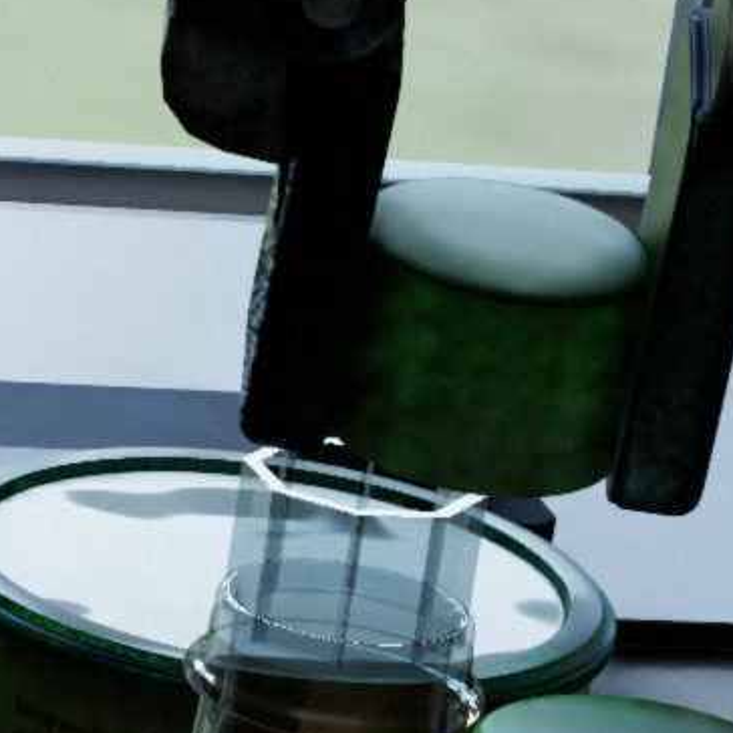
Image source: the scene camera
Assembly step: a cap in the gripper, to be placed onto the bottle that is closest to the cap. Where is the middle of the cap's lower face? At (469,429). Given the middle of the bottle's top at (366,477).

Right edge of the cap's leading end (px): (621,457)
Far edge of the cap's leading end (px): (478,368)
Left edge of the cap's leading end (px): (318,402)
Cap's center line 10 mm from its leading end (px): (490,322)
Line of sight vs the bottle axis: 72 deg
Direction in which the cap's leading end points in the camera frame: [-0.15, 0.88, 0.45]
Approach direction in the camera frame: [-0.13, 0.93, 0.33]
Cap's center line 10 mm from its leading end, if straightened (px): (487,316)
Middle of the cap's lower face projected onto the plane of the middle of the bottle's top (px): (461,479)
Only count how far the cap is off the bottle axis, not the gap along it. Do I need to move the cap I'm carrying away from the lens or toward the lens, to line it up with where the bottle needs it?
I need to move it toward the lens.
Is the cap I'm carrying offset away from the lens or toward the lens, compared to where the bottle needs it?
It's offset away from the lens.
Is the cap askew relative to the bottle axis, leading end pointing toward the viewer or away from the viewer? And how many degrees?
7 deg away
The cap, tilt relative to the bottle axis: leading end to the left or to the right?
Left
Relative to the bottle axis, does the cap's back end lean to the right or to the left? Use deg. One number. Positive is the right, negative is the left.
2
